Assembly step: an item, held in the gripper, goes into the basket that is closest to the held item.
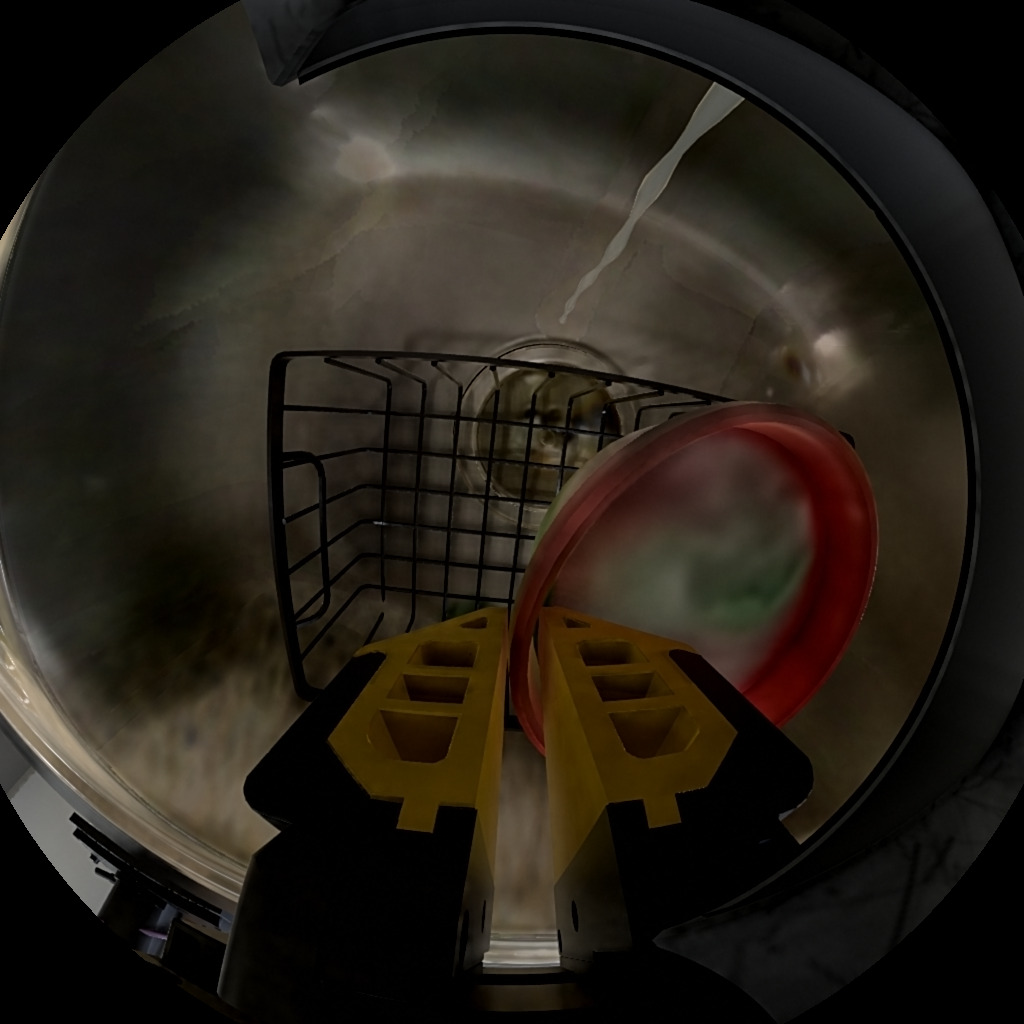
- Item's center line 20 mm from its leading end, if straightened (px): x=699, y=598
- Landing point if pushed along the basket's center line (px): x=640, y=537
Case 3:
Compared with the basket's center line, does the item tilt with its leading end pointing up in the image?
Yes
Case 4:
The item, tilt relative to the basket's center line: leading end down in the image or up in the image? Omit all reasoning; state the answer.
Up
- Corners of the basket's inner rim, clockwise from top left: x=286, y=358, x=840, y=437, x=753, y=705, x=306, y=686
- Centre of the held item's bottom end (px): x=674, y=571
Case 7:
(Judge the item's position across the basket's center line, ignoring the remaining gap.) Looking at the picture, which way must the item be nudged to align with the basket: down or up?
Down
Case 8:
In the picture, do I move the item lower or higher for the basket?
Move it lower in the picture.
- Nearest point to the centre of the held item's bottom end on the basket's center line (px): x=595, y=622
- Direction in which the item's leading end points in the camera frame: [-0.07, -0.30, 0.95]
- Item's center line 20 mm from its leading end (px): x=702, y=600
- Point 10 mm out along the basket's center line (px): x=581, y=588
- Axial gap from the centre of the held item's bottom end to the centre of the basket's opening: 35.7 mm
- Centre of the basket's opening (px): x=577, y=578
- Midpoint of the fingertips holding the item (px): x=523, y=624
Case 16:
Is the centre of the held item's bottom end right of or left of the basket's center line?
Right
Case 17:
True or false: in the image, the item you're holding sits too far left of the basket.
False
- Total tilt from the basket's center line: 3.3°
